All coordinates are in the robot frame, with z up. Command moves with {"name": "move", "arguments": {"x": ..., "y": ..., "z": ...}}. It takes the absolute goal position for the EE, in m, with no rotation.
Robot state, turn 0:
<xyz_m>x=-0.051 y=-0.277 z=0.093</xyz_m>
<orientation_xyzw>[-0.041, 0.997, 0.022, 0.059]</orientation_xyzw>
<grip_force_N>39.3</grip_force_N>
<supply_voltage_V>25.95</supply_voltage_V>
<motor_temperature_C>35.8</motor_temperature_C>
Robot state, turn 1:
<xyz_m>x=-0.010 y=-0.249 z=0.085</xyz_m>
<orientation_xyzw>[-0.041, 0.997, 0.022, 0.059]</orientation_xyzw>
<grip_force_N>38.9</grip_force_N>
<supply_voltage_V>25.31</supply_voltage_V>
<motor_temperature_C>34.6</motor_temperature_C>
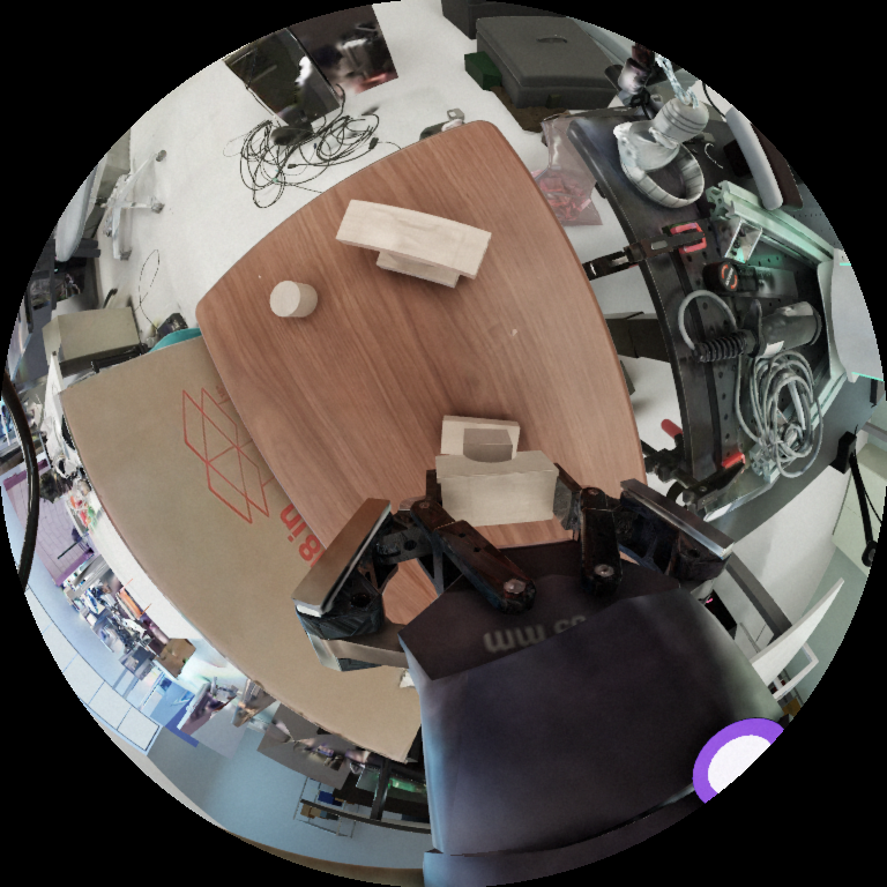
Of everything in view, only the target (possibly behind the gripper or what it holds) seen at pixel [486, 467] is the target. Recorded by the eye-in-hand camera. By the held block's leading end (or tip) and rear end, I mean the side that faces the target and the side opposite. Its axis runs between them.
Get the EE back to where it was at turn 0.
{"name": "move", "arguments": {"x": -0.051, "y": -0.277, "z": 0.093}}

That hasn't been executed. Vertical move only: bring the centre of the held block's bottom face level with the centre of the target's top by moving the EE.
{"name": "move", "arguments": {"x": -0.010, "y": -0.249, "z": 0.079}}
